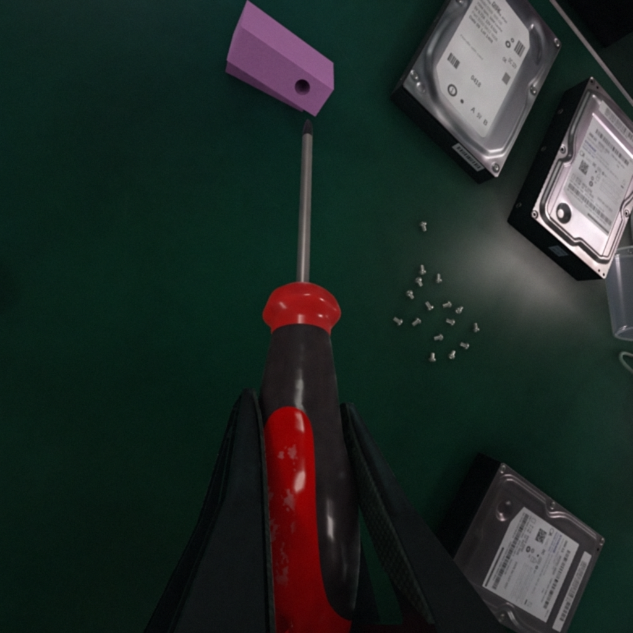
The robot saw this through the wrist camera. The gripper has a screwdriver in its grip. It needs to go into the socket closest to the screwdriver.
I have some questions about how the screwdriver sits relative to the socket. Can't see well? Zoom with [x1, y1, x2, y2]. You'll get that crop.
[260, 60, 360, 160]
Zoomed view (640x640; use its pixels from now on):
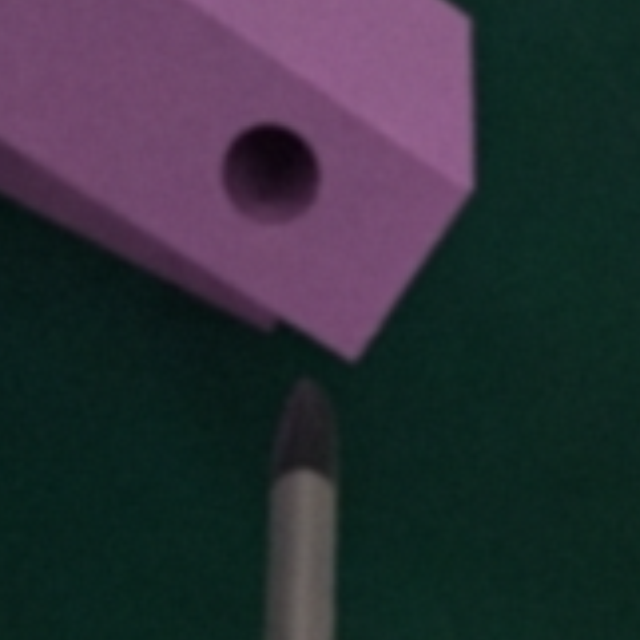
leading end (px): [307, 384]
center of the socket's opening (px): [270, 175]
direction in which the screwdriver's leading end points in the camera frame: [0.02, -0.87, 0.50]
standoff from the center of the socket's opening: 29 mm
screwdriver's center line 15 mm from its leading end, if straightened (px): [302, 504]

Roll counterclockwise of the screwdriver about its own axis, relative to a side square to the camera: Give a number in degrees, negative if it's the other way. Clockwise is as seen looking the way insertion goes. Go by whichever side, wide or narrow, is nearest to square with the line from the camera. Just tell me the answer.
-30

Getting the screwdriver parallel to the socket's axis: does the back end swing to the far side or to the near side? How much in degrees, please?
1° to the near side

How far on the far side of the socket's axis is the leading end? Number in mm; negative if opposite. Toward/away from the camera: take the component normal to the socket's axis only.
0
